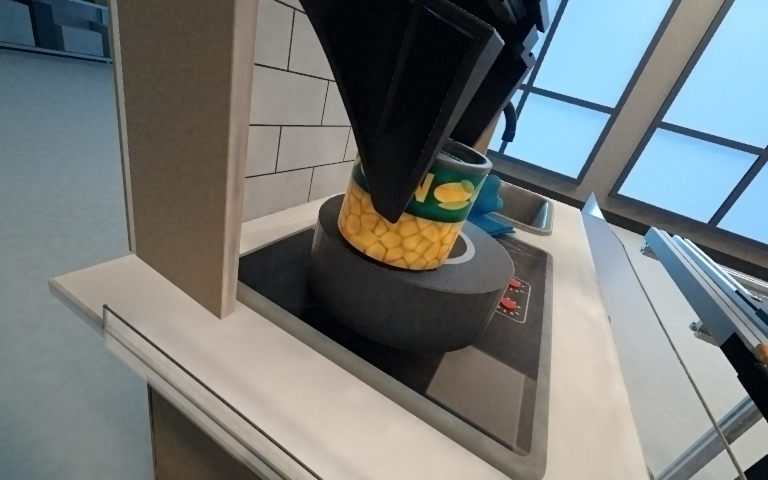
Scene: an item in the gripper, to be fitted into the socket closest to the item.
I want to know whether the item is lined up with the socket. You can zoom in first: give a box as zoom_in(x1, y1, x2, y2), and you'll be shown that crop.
zoom_in(200, 120, 520, 440)
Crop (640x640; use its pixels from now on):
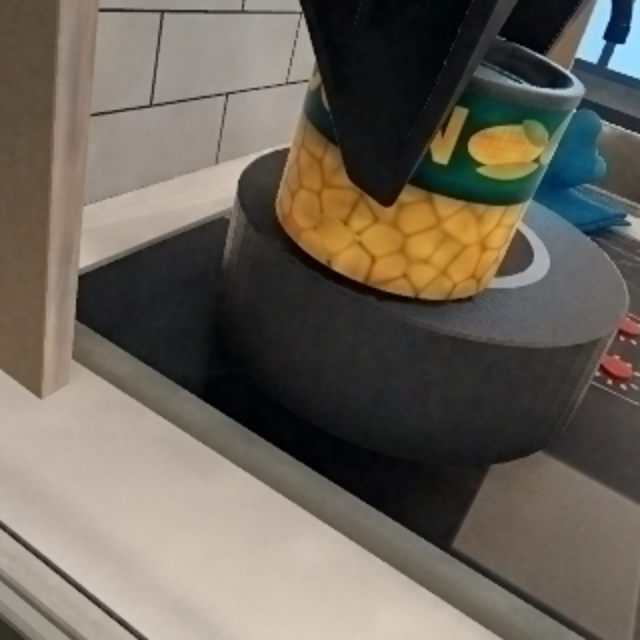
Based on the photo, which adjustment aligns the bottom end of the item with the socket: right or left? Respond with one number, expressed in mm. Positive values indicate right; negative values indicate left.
13.0
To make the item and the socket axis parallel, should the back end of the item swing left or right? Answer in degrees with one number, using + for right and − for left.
-2.7
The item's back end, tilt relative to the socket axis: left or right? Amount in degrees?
2.7° right
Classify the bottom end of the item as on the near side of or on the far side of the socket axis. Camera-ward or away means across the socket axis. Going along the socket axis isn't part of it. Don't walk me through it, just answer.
near side
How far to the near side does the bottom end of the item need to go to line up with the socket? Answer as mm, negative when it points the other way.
-26.8
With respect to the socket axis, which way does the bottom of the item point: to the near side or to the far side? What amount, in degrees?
1.4° to the far side
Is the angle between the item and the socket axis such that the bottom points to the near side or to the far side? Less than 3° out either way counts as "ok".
ok
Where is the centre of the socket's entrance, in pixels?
(435, 221)
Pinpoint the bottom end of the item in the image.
(386, 231)
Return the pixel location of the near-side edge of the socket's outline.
(424, 265)
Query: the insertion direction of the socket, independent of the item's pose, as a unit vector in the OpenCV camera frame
[-0.26, 0.86, 0.43]
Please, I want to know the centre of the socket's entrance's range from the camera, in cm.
21.5 cm
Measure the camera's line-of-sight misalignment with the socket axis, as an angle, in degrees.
67.6
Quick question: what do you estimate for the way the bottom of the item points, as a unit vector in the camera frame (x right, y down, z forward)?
[-0.30, 0.84, 0.46]
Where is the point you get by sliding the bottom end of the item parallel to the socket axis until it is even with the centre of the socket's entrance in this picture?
(383, 242)
